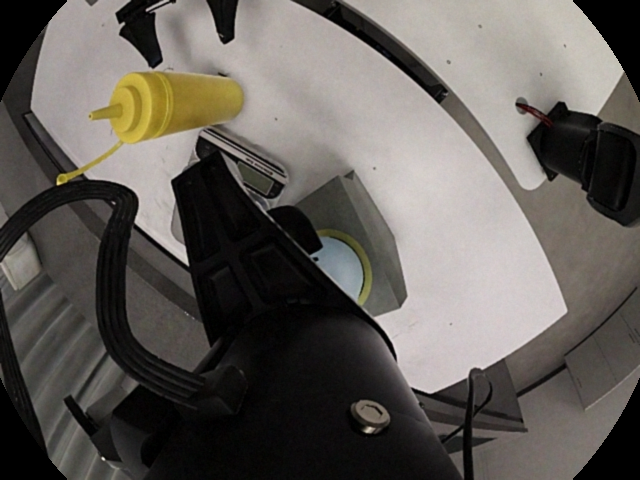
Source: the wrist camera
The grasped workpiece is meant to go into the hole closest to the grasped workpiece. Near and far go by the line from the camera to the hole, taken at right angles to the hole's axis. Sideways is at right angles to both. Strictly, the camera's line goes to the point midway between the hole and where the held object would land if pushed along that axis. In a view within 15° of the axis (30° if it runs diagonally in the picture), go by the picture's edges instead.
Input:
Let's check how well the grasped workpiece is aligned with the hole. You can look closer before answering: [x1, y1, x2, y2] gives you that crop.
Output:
[220, 170, 390, 340]
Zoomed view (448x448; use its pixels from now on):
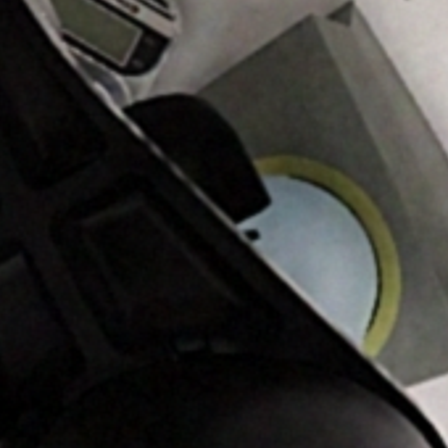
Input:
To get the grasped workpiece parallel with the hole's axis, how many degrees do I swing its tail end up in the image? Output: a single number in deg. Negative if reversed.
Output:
12
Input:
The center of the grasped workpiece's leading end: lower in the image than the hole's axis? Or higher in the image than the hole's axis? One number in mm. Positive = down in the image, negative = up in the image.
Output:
-0.5
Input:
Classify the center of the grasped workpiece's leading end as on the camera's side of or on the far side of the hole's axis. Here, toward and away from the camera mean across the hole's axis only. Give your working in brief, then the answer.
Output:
Leading end at (268, 281), hole at (285, 276)
Gap along the axis ≈ 17.8 mm
Pushed straight in, it lands at (292, 271)
Its miss has a component of 8.3 px towards the camera
Scale that way ≈ 2.28 px/mm
Offset = 8.3 / 2.28 = 3.6 mm
Answer: camera's side
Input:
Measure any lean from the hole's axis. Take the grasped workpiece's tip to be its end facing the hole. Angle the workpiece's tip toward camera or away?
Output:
toward
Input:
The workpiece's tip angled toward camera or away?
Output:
away
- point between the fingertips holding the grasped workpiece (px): (240, 343)
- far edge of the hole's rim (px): (211, 306)
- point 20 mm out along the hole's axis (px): (257, 287)
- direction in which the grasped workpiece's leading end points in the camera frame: [0.15, -0.14, 0.98]
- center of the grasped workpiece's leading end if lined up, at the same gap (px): (260, 286)
